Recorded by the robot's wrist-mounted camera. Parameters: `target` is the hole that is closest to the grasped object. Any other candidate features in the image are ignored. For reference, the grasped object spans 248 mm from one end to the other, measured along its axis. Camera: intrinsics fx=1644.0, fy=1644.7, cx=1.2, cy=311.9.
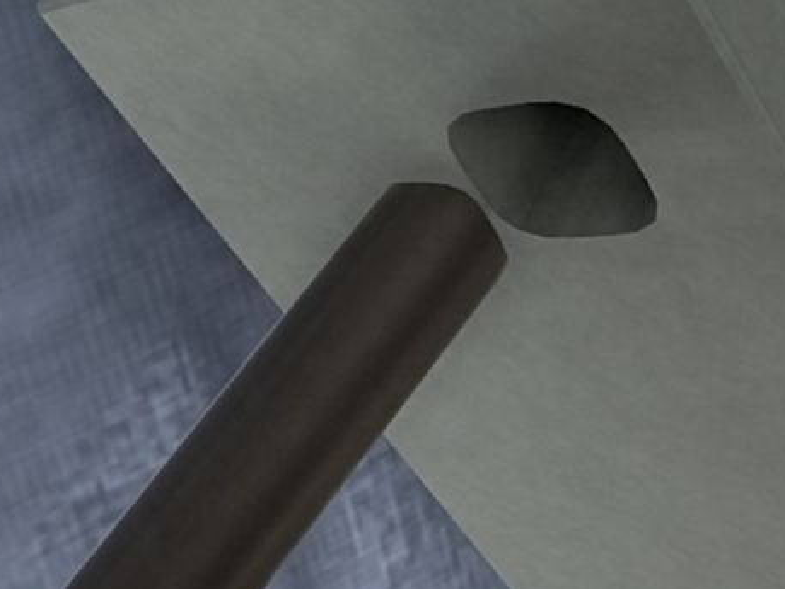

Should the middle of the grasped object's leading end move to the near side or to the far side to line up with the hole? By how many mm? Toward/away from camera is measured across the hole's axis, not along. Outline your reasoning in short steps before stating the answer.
Leading end at (452, 218), hole at (550, 172)
Gap along the axis ≈ 5.4 mm
Pushed straight in, it lands at (493, 142)
Its miss has a component of 4.5 px to the near side
Scale that way ≈ 11.98 px/mm
Offset = 4.5 / 11.98 = 0.4 mm
Answer: far side, 0.4 mm
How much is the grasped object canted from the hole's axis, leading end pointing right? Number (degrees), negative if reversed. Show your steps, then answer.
Leading end at (452, 218)
20 mm back along its center line: (223, 511)
If it were straight, that would be at (282, 537)
The difference has a component of 65.1 px left
At about 21.86 px/mm, that's 65.1 / 21.86 = 3.0 mm
Its tail end leans asin(3.0 / 20) = 9° that way, so its leading end points right
Answer: 9
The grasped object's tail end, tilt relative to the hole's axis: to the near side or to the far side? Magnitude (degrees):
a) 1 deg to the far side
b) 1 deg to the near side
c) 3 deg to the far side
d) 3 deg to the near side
c
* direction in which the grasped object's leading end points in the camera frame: [0.63, -0.71, 0.32]
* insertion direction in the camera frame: [0.51, -0.76, 0.41]
